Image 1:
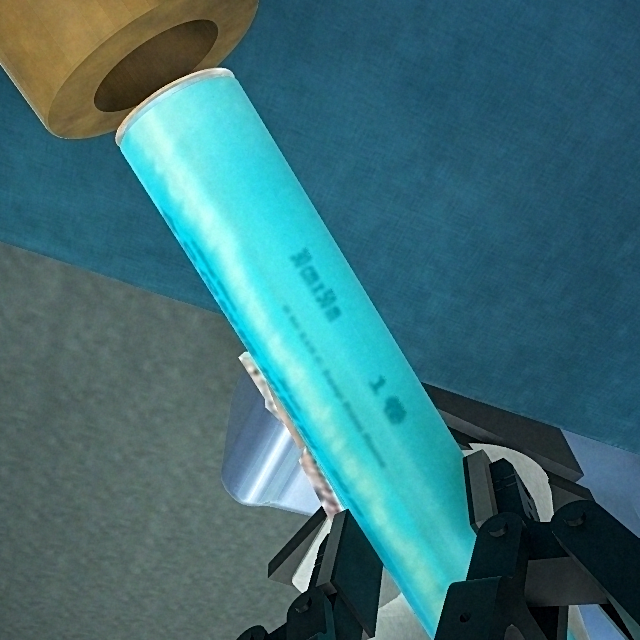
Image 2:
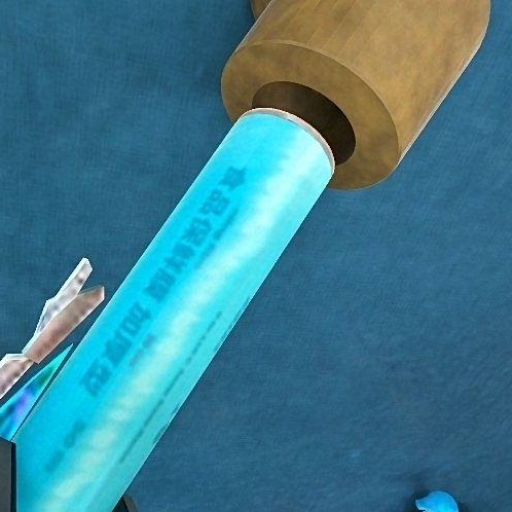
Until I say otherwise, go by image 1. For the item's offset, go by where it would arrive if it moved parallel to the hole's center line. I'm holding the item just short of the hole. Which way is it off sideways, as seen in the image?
Left.
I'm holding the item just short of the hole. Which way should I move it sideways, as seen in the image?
Right.
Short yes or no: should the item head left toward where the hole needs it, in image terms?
No
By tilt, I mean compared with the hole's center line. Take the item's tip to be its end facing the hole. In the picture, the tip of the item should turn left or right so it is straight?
left
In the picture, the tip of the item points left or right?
right
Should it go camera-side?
No.
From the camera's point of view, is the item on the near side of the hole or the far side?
The near side.
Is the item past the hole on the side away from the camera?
No
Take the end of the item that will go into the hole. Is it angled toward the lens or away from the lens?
Away from the lens
